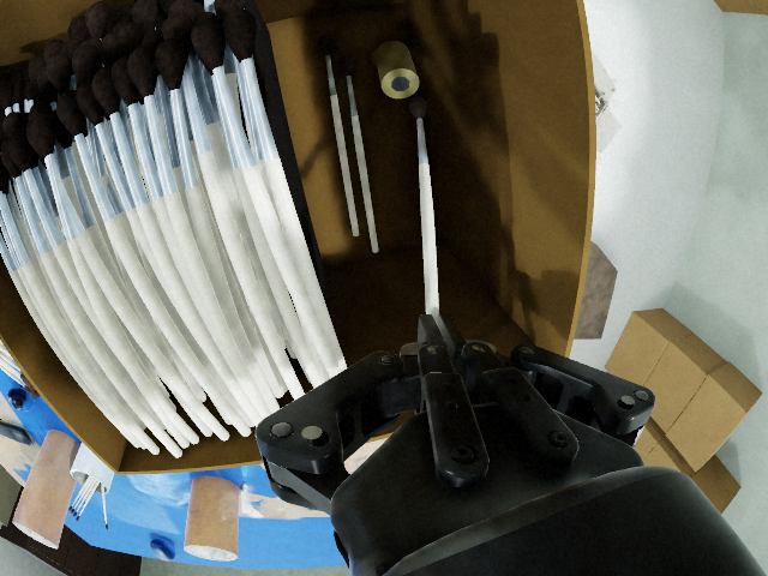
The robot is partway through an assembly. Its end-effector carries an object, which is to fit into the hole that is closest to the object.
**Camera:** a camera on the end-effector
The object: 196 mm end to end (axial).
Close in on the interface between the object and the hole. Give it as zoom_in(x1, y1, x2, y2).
zoom_in(340, 50, 460, 170)
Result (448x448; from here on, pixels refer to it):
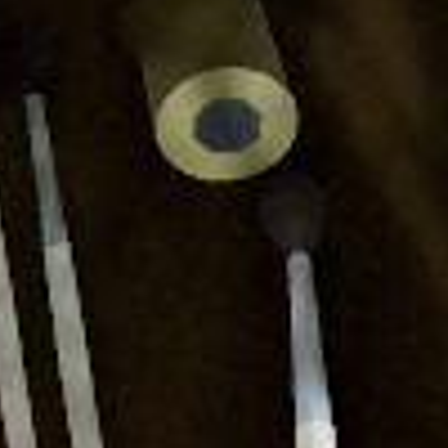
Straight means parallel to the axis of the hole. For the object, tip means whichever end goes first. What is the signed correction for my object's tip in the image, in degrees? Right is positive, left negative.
-7°
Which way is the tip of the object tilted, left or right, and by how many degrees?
Right, 7 degrees
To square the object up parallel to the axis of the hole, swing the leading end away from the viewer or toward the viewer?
Away
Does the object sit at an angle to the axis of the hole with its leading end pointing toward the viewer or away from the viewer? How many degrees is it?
Toward, 8 degrees
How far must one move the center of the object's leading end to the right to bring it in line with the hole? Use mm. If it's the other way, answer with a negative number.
-9
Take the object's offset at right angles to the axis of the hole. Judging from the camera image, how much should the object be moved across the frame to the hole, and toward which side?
9 mm toward the left
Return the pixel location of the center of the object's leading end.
(291, 183)
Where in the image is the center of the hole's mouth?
(227, 126)
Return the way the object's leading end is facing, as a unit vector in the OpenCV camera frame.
[-0.01, -0.97, 0.22]
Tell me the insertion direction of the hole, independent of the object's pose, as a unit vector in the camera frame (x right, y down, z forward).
[-0.10, -0.92, 0.38]
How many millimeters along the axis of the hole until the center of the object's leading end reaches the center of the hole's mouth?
24 mm
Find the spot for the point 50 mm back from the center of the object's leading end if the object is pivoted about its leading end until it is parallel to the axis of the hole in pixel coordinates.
(343, 360)
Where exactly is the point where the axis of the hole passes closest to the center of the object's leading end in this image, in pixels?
(244, 191)
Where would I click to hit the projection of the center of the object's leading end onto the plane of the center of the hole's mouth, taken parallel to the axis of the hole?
(271, 118)
